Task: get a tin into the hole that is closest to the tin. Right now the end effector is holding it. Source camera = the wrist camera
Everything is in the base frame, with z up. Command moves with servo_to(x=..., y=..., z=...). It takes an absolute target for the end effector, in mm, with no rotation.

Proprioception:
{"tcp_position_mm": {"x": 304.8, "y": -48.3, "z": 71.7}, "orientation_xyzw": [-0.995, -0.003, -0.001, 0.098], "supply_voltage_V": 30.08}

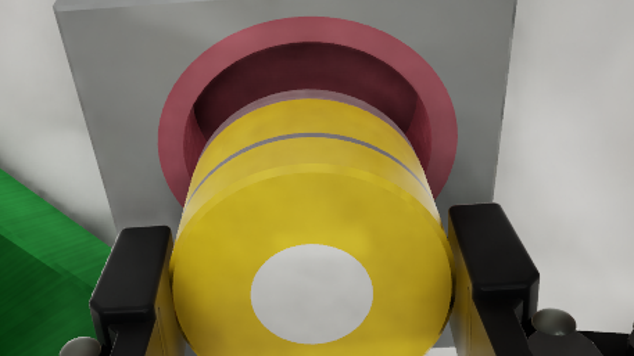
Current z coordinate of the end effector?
71.7 mm

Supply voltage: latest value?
30.08 V
